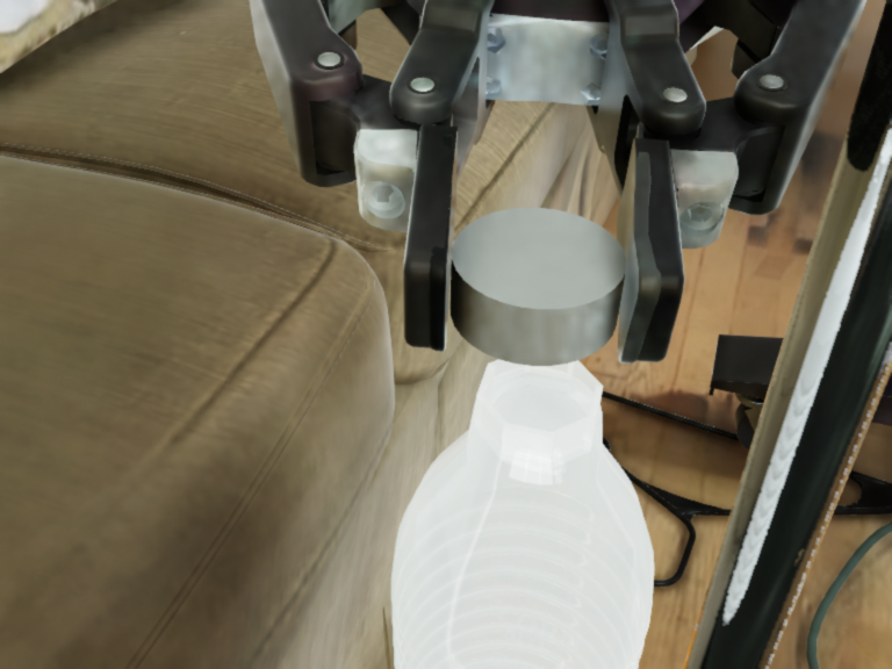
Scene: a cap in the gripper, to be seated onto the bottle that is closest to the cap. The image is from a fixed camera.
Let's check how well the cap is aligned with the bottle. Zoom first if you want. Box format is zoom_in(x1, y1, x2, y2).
zoom_in(280, 220, 610, 550)
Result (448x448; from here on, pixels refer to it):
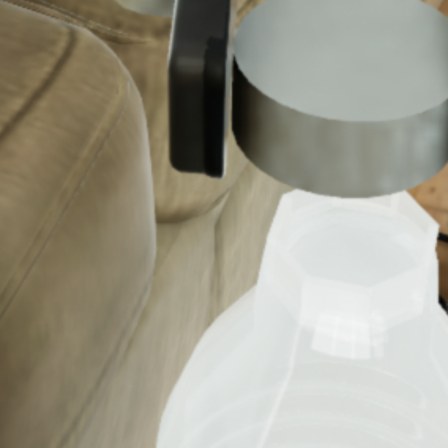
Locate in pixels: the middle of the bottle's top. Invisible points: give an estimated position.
[353, 231]
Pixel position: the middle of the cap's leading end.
[344, 122]
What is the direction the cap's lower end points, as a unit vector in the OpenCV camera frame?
[-0.02, 0.76, 0.64]
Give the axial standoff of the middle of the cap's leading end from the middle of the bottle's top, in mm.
21 mm
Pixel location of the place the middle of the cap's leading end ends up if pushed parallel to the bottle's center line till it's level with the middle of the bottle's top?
[334, 237]
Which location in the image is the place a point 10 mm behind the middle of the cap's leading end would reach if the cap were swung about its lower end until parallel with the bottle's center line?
[349, 61]
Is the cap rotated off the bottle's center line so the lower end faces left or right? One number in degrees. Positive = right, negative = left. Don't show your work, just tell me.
0
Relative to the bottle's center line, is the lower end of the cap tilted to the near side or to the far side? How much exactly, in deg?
Near side, 1°
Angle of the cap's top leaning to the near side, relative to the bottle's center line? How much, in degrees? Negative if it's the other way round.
-1
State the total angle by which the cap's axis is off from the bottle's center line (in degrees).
1°
